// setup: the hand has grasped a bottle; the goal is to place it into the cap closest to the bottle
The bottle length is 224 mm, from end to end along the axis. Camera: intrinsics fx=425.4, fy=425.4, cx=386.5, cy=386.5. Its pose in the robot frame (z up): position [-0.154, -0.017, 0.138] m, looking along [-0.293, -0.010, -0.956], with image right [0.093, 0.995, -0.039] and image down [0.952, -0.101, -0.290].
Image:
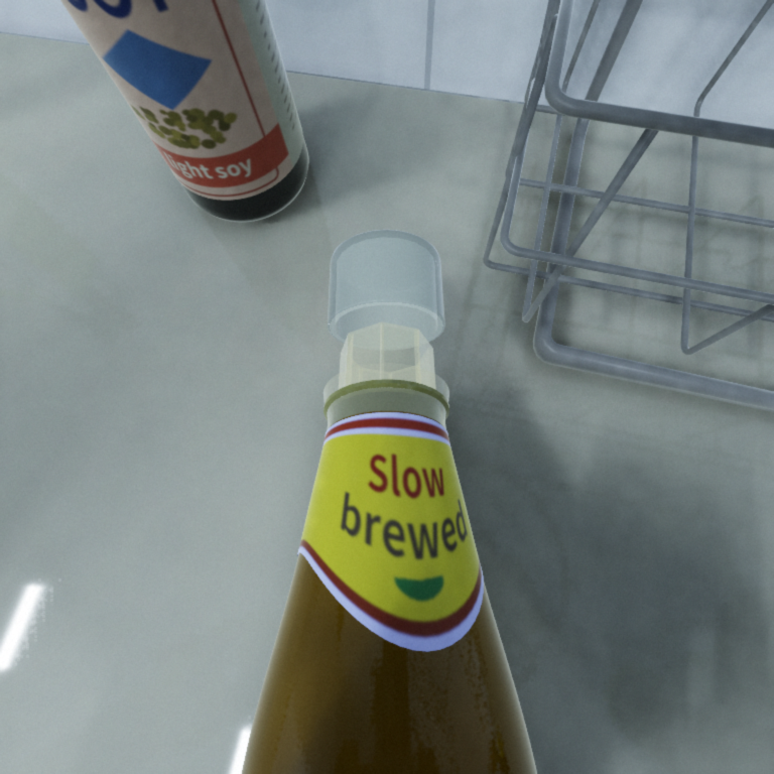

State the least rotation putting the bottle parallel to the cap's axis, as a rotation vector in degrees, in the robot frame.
[1, 13, 0]
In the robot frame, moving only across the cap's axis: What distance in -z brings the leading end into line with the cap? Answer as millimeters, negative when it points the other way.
-6.8
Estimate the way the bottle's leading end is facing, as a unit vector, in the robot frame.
[-0.97, 0.08, -0.22]
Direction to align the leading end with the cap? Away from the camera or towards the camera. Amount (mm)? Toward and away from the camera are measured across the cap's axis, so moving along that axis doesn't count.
towards, 6.8 mm
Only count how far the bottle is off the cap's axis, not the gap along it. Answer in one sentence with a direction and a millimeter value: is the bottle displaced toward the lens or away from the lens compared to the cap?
It is displaced 6.8 mm away from the lens.
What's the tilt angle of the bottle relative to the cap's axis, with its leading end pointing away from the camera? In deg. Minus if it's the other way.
13
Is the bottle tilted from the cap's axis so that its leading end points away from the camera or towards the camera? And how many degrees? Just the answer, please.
away, 13 deg
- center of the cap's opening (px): (386, 329)
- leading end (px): (386, 350)
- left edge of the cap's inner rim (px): (334, 329)
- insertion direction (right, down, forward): [-0.01, -0.96, 0.29]
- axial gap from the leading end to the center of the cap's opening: 3.6 mm
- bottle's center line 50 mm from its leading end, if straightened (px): (388, 536)
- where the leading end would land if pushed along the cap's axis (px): (386, 339)
